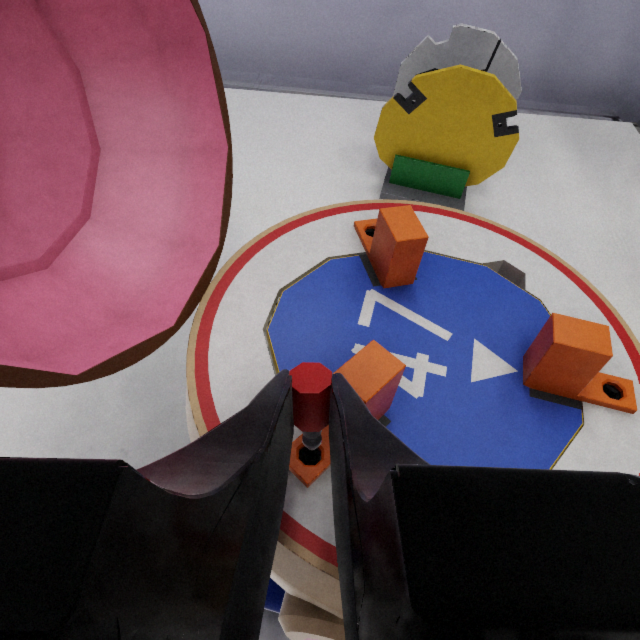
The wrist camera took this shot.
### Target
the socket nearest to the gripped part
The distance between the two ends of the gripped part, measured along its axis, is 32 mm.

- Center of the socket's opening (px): (310,453)
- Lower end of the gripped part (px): (312,447)
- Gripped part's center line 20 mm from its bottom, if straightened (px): (317,416)
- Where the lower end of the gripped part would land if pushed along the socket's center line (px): (310,459)
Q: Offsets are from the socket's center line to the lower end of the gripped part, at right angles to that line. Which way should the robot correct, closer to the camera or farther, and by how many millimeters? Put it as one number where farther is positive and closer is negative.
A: +2 mm
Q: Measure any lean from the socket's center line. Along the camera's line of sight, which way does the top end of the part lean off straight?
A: Away from the camera
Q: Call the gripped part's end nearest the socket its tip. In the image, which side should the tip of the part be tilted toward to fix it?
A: Left
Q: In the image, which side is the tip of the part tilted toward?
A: Right
